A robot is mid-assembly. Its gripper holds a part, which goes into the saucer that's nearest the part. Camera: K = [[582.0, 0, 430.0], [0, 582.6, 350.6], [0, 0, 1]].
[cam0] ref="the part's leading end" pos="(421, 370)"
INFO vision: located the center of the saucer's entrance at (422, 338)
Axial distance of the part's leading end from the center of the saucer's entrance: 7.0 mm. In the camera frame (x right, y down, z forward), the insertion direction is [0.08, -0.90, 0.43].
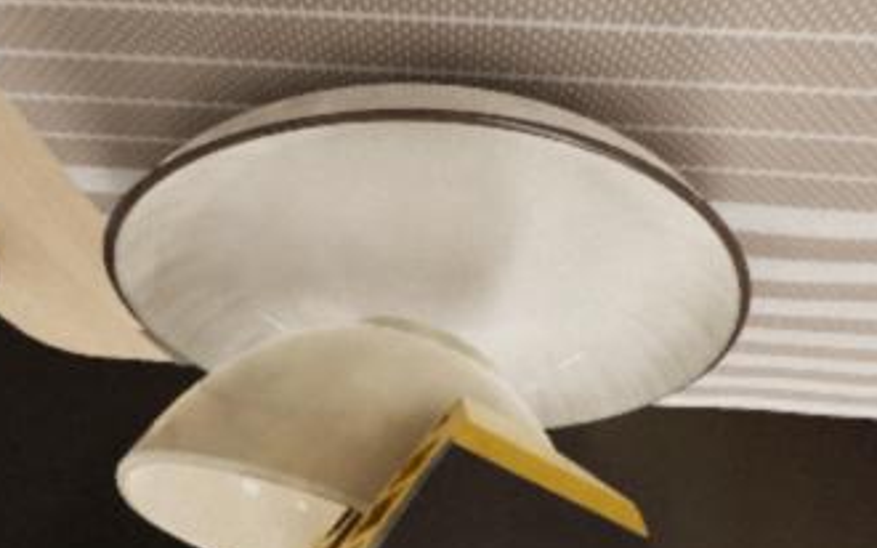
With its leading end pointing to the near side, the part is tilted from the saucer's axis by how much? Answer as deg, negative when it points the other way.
-7
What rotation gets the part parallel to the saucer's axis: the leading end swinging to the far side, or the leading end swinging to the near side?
near side
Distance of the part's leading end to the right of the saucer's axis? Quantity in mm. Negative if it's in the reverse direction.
0.6
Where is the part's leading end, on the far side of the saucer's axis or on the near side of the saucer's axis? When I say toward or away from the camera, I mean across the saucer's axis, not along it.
far side
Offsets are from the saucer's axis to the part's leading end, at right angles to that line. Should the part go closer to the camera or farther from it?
Closer
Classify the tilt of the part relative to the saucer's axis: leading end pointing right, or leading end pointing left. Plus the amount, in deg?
right, 13 deg
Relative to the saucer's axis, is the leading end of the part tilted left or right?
right
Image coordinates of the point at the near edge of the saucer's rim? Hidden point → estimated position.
(443, 116)
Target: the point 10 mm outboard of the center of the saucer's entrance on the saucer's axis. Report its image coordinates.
(419, 368)
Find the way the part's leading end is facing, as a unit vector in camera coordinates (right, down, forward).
[0.30, -0.79, 0.53]
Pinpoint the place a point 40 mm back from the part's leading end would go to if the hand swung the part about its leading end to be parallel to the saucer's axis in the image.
(408, 496)
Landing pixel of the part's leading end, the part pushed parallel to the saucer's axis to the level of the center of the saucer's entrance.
(423, 350)
